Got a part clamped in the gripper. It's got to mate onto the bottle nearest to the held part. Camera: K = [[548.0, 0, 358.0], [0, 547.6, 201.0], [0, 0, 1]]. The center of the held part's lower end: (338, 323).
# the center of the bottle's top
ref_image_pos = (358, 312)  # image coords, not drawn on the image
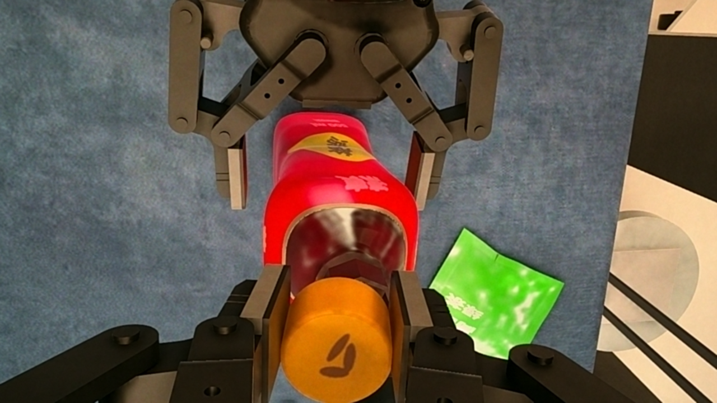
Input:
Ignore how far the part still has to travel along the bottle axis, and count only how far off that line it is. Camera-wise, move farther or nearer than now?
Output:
Farther
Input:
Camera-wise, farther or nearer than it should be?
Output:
Nearer
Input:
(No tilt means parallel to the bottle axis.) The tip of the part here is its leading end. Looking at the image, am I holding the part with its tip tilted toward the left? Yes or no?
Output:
No
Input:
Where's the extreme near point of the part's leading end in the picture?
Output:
(328, 277)
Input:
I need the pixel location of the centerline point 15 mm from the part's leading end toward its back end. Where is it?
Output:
(336, 353)
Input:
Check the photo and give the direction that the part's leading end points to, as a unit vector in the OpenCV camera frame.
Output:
[-0.01, -0.34, 0.94]
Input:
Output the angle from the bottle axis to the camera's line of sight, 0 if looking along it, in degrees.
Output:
31 deg
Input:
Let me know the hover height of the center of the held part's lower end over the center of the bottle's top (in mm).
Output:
12.9 mm
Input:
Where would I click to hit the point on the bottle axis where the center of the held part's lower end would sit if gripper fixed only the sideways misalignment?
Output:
(363, 334)
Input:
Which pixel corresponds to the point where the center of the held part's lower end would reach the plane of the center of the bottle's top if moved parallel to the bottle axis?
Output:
(334, 301)
